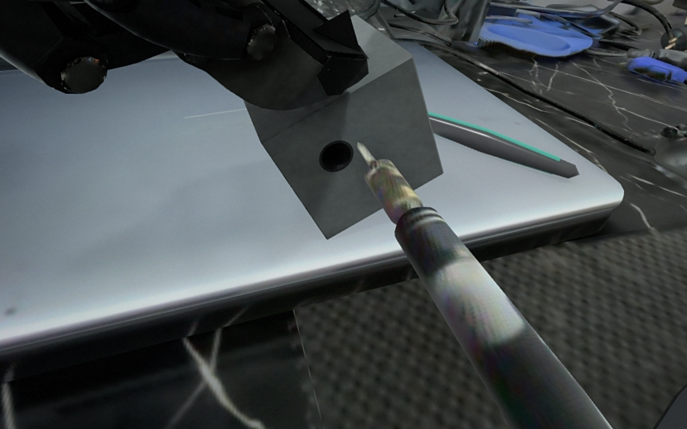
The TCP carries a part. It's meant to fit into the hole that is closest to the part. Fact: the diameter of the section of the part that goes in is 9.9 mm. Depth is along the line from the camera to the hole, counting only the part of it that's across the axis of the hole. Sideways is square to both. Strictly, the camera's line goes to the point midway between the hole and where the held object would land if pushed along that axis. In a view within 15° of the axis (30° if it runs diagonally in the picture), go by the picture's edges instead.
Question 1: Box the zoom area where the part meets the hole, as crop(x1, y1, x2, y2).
crop(270, 70, 420, 220)
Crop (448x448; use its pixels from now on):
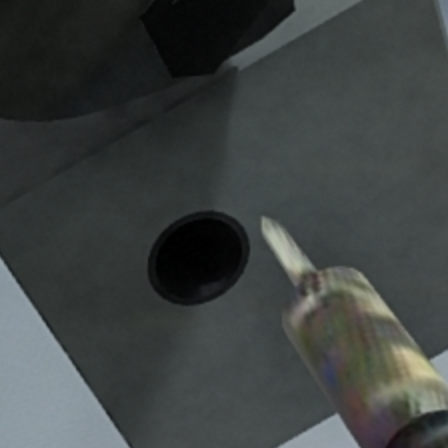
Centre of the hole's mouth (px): (199, 259)
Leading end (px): (261, 215)
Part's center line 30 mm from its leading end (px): (372, 371)
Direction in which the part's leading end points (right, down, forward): [-0.33, -0.63, 0.70]
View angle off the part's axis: 38°
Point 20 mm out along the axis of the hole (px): (261, 354)
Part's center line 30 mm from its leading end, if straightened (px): (376, 365)
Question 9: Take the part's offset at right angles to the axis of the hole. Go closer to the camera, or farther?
Farther.
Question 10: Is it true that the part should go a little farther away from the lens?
Yes
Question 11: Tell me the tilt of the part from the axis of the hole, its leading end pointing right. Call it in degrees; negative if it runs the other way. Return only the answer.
1
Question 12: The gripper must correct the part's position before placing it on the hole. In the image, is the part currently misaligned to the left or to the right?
To the right
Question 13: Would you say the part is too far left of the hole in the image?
No
